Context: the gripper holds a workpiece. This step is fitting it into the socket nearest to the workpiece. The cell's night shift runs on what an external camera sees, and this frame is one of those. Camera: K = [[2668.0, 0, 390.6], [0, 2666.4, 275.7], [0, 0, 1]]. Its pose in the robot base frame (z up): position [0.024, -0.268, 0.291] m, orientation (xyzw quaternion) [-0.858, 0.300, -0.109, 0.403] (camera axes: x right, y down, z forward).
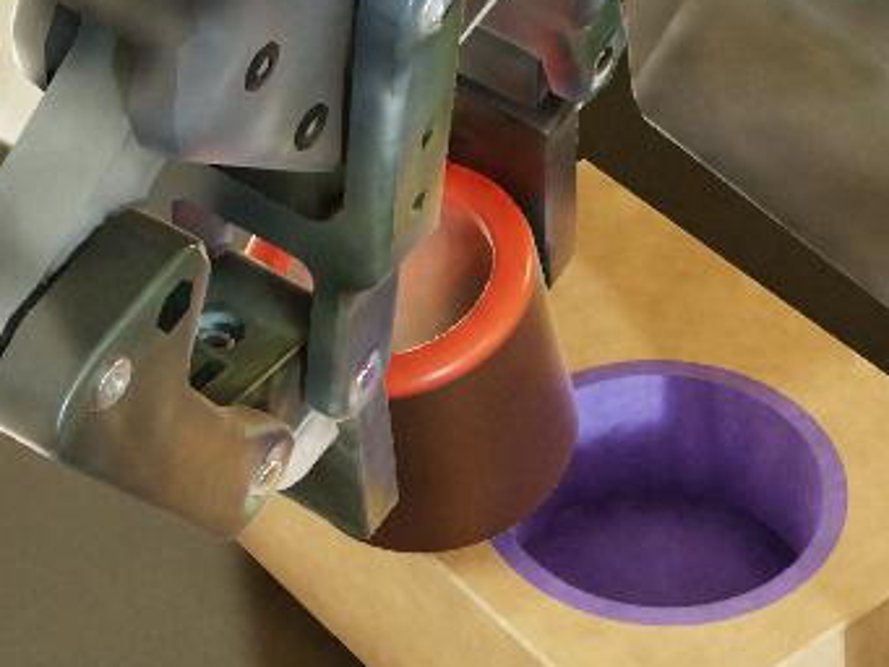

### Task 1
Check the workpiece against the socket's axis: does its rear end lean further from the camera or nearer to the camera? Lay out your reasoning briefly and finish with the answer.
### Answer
Leading end at [435, 433]
20 mm back along its center line: [407, 344]
If it were straight, that would be at [429, 322]
The difference has a component of 18.7 px nearer to the camera
At about 5.19 px/mm, that's 18.7 / 5.19 = 3.6 mm
Its rear end leans asin(3.6 / 20) = 10° that way, so its leading end points further from the camera
So: Nearer
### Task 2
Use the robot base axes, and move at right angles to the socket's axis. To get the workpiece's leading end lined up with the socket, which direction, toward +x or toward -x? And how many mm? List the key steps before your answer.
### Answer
Move to the right ≈ 29.7 mm, along [0.78, -0.62, 0.00]
Move further from the camera ≈ -5.8 mm, along [0.62, 0.78, 0.00]
x: 29.7 × 0.78 + -5.8 × 0.62 = 19.6 mm
So: 19.6 mm +x
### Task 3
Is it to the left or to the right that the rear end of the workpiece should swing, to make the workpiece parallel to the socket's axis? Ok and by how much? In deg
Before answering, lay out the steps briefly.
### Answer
Leading end at [435, 433]
20 mm back along its center line: [407, 344]
If it were straight, that would be at [429, 322]
The difference has a component of 21.4 px to the left
At about 7.75 px/mm, that's 21.4 / 7.75 = 2.8 mm
Its rear end leans asin(2.8 / 20) = 8° that way, so its leading end points to the right
So: 8° right
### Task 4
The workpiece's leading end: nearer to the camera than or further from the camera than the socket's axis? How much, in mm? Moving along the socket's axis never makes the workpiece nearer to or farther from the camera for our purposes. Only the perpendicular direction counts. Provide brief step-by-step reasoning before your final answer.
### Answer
Leading end at [435, 433], socket at [659, 486]
Gap along the axis ≈ 5.0 mm
Pushed straight in, it lands at [437, 459]
Its miss has a component of 30.8 px further from the camera
Scale that way ≈ 5.28 px/mm
Offset = 30.8 / 5.28 = 5.8 mm
So: 5.8 mm further
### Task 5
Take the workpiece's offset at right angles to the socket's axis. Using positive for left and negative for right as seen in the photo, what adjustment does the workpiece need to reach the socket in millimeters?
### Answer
-29.7 mm
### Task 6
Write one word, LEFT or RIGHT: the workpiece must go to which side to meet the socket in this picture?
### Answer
RIGHT
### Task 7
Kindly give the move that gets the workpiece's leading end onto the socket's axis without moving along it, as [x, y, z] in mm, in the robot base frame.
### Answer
[19.5, -23.1, 0.0]
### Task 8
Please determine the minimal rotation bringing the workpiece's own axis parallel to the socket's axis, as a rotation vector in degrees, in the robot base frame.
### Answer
[-3, 13, 0]
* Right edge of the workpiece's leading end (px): [579, 418]
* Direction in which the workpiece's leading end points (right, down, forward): [0.20, 0.62, 0.76]
